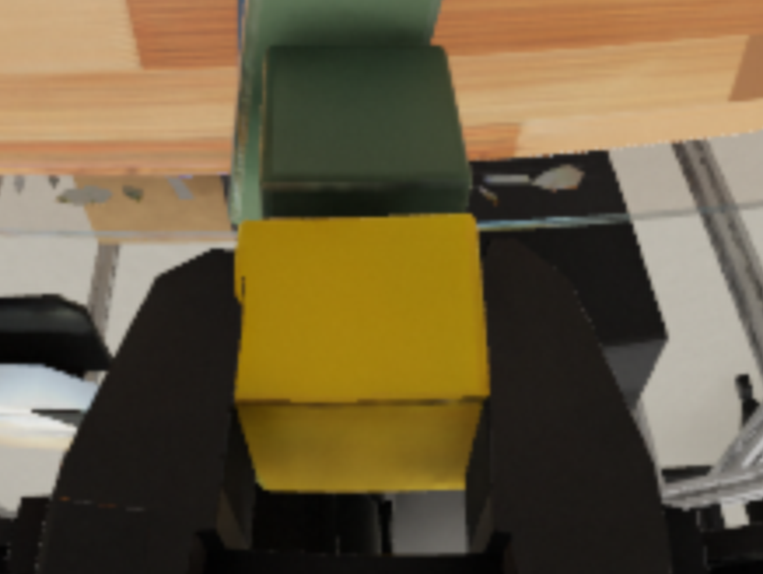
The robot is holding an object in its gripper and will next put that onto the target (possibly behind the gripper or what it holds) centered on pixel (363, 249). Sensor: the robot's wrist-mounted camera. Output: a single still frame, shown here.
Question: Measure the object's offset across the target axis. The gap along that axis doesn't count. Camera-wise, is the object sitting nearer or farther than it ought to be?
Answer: nearer
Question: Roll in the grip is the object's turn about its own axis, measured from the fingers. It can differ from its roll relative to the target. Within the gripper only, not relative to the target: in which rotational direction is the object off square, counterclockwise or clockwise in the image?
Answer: Counterclockwise
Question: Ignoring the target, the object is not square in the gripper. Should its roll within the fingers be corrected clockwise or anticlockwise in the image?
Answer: Clockwise
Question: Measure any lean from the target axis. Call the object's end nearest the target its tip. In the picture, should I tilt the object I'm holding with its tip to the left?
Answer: Yes
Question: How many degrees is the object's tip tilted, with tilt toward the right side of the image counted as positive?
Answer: 4°
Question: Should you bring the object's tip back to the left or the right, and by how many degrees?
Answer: The left, 4°
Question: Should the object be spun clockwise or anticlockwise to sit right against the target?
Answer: clockwise
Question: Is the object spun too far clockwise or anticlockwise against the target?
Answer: anticlockwise
